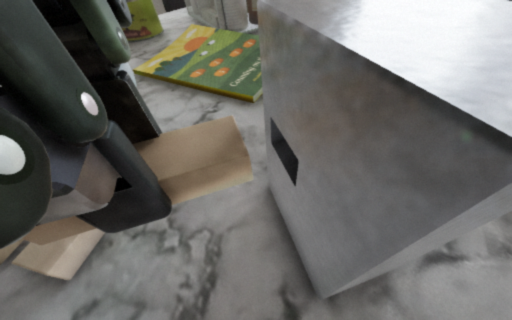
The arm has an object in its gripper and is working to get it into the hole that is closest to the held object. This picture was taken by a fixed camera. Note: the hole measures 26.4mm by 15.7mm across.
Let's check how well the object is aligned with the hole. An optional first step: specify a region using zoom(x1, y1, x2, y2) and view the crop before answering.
zoom(100, 30, 300, 230)
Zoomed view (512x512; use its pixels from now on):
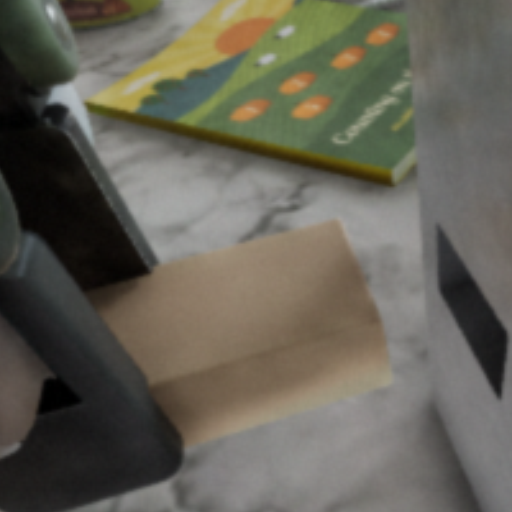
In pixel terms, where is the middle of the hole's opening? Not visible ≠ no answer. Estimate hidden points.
(467, 308)
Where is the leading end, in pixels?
(366, 297)
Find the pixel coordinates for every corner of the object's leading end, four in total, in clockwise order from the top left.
(340, 214), (383, 320), (394, 385), (355, 280)
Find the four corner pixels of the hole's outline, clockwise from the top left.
(436, 219), (508, 335), (500, 402), (438, 289)
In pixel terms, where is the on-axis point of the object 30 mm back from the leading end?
(173, 352)
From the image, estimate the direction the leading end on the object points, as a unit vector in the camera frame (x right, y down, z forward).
[0.95, -0.28, 0.13]
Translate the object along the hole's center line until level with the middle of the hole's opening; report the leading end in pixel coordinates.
(452, 272)
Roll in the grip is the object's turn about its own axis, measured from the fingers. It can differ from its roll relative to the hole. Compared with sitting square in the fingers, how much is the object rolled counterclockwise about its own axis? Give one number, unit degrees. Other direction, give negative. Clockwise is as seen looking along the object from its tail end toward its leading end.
2
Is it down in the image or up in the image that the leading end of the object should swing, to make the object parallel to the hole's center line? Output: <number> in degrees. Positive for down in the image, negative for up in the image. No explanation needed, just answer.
0
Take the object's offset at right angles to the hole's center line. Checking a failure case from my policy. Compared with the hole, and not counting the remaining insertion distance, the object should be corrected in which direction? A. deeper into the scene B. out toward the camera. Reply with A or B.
B
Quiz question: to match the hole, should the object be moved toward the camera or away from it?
Toward it
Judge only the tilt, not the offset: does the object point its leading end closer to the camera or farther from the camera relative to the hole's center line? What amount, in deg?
0°
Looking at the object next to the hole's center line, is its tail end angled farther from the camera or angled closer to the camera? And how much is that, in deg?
0°
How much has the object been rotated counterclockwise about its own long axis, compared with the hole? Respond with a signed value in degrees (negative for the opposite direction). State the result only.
1
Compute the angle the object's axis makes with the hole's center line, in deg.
0°
